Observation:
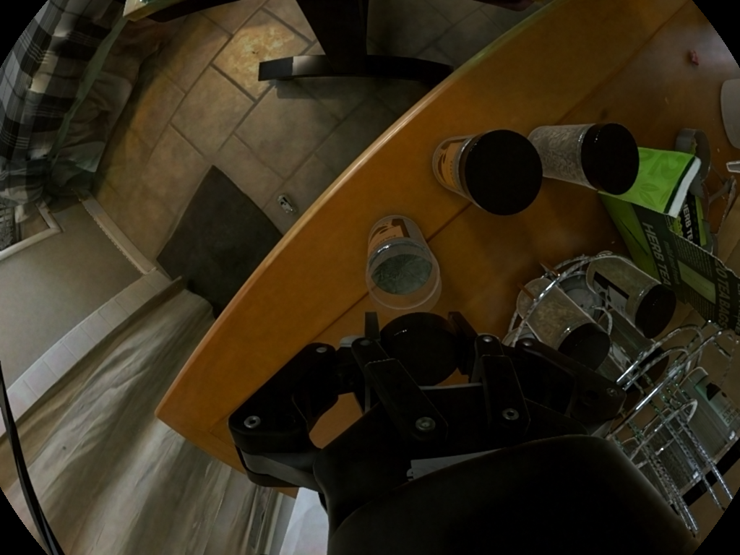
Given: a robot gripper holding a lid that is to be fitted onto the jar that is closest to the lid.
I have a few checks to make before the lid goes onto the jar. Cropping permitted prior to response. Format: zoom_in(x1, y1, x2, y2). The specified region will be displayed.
zoom_in(320, 170, 560, 410)
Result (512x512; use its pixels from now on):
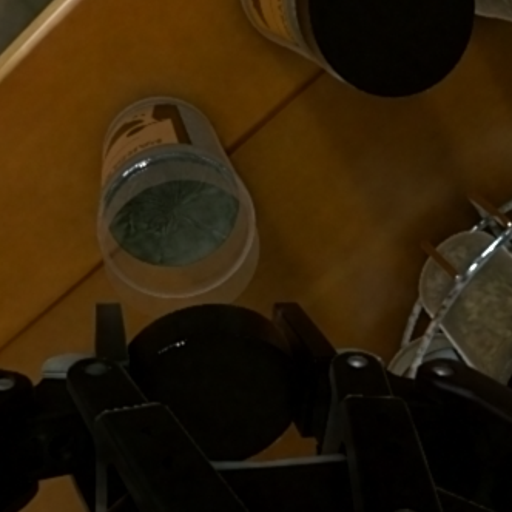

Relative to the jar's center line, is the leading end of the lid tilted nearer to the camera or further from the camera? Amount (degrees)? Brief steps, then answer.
Leading end at (205, 375)
10 mm back along its center line: (210, 402)
If it were straight, that would be at (209, 401)
The difference has a component of 1.8 px further from the camera
At about 3.14 px/mm, that's 1.8 / 3.14 = 0.6 mm
Its rear end leans asin(0.6 / 10) = 3° that way, so its leading end points nearer to the camera
So: nearer, 3°

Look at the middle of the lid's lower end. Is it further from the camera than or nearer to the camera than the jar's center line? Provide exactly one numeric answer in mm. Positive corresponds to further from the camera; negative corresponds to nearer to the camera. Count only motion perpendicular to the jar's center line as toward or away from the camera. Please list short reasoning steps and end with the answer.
Leading end at (205, 375), jar at (177, 230)
Gap along the axis ≈ 30.3 mm
Pushed straight on, it lands at (193, 312)
Its miss has a component of 83.3 px further from the camera
Scale that way ≈ 3.11 px/mm
Offset = 83.3 / 3.11 = 26.8 mm
So: 26.8

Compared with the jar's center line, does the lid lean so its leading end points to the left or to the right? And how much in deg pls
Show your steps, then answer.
Leading end at (205, 375)
10 mm back along its center line: (210, 402)
If it were straight, that would be at (209, 401)
The difference has a component of 0.4 px to the right
At about 4.2 px/mm, that's 0.4 / 4.2 = 0.1 mm
Its rear end leans asin(0.1 / 10) = 1° that way, so its leading end points to the left
So: left, 1°

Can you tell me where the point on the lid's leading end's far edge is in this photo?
(216, 434)

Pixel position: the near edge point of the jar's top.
(161, 155)

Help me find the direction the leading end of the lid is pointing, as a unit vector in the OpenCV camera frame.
[0.00, -0.46, 0.89]

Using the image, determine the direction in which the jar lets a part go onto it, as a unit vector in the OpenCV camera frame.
[0.02, -0.41, 0.91]
